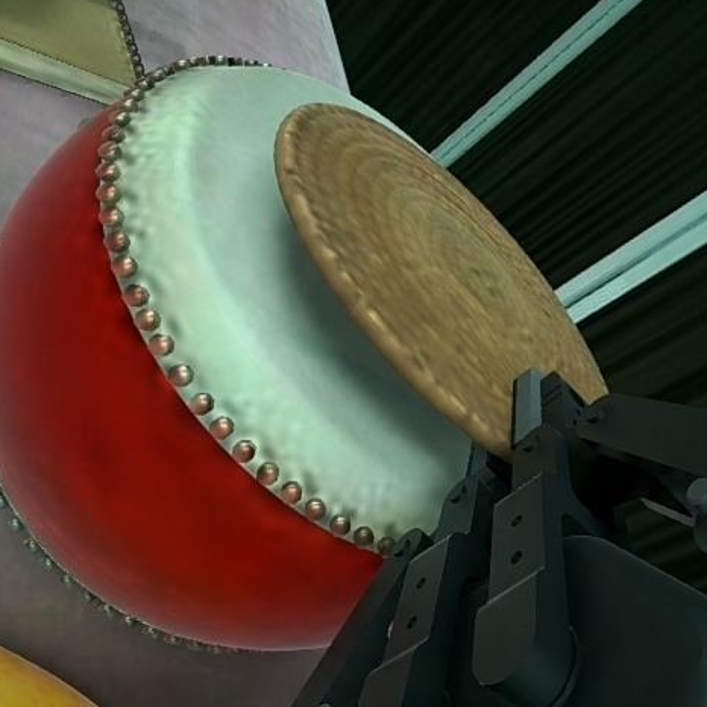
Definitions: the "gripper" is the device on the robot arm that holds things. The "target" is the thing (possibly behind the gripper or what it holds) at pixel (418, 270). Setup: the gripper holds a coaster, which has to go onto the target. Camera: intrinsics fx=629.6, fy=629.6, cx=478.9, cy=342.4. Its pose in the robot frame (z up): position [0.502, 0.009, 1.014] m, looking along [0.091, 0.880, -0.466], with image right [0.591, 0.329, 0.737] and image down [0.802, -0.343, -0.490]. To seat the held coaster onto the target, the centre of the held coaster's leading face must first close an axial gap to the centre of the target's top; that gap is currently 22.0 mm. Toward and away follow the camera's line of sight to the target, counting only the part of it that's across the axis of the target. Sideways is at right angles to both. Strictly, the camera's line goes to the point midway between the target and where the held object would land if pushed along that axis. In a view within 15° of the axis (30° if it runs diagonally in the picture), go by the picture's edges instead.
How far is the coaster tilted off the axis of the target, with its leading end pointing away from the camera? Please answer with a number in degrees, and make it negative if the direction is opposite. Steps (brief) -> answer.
If it were straight, the coaster would be seen about 64° from end-on
It's seen about 71° from end-on
Its tail end leans 71 - 64 = 7° away from the camera, so its leading end points toward the camera
Final answer: -7

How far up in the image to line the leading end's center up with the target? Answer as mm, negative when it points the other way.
14.2

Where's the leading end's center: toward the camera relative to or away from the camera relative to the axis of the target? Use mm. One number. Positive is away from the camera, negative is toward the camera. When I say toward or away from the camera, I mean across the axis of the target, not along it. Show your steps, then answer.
Leading end at (465, 285), target at (418, 270)
Gap along the axis ≈ 22.0 mm
Pushed straight on, it lands at (420, 317)
Its miss has a component of 26.9 px toward the camera
Scale that way ≈ 1.33 px/mm
Offset = 26.9 / 1.33 = 20.2 mm
Final answer: -20.2

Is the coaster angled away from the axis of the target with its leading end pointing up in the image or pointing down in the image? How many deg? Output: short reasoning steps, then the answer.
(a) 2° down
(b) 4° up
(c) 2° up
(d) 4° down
Leading end at (465, 285)
10 mm back along its center line: (486, 266)
If it were straight, that would be at (486, 269)
The difference has a component of 2.0 px up in the image
At about 2.98 px/mm, that's 2.0 / 2.98 = 0.7 mm
Its tail end leans asin(0.7 / 10) = 4° that way, so its leading end points down in the image
Final answer: d

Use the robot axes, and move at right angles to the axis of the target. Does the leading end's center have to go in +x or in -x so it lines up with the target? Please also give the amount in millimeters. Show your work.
Move down in the image ≈ -14.2 mm, along [1.00, 0.03, 0.00]
Move away from the camera ≈ 20.3 mm, along [-0.03, 1.00, 0.00]
x: -14.2 × 1.0 + 20.3 × -0.03 = -14.8 mm
Final answer: -x, 14.8 mm

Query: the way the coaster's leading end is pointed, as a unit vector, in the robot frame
[0.07, -0.12, -0.99]

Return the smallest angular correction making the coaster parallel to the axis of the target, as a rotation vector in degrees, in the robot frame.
[7, 4, 0]

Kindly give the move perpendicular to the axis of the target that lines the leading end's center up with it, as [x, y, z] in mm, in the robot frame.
[-14.8, 19.8, 0.0]

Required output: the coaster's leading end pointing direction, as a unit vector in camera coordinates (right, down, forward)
[-0.73, 0.58, 0.37]
